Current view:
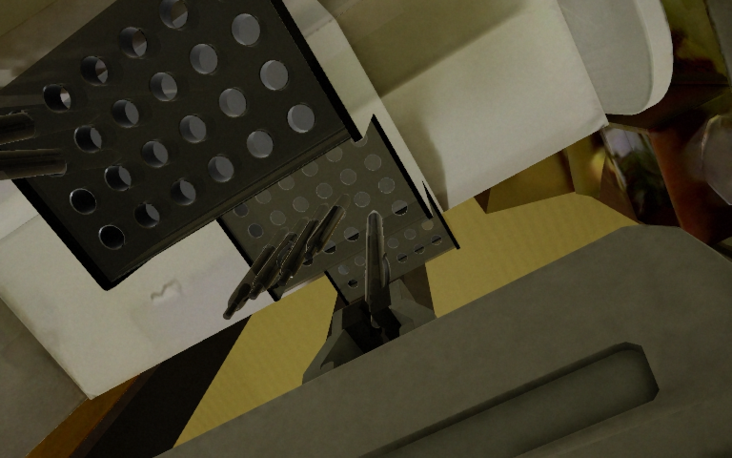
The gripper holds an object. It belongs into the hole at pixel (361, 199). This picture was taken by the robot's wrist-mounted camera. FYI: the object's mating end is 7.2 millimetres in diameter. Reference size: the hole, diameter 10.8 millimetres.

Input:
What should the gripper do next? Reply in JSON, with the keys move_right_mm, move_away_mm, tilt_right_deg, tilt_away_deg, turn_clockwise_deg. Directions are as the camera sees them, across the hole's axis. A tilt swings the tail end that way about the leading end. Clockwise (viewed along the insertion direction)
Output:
{"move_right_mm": -10.3, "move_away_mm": -5.5, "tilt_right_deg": -3, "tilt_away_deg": -3, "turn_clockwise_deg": 0}

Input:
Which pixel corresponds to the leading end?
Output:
(374, 212)

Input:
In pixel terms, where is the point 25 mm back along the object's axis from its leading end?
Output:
(374, 224)

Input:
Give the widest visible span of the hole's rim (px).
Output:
15 px

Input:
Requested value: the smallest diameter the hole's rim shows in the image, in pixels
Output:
15 px

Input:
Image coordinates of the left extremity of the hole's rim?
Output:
(354, 198)

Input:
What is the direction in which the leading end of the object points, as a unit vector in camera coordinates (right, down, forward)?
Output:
[0.01, -0.36, 0.93]

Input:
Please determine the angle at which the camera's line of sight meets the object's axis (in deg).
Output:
18.9°

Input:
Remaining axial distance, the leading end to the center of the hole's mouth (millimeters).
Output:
Hard to tell when looking along the axis: about 0 to 33 mm. A look from the side would settle it.

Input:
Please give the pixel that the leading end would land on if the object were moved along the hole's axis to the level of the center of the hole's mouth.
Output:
(374, 209)

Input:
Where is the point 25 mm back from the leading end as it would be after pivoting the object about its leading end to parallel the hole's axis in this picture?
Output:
(373, 222)
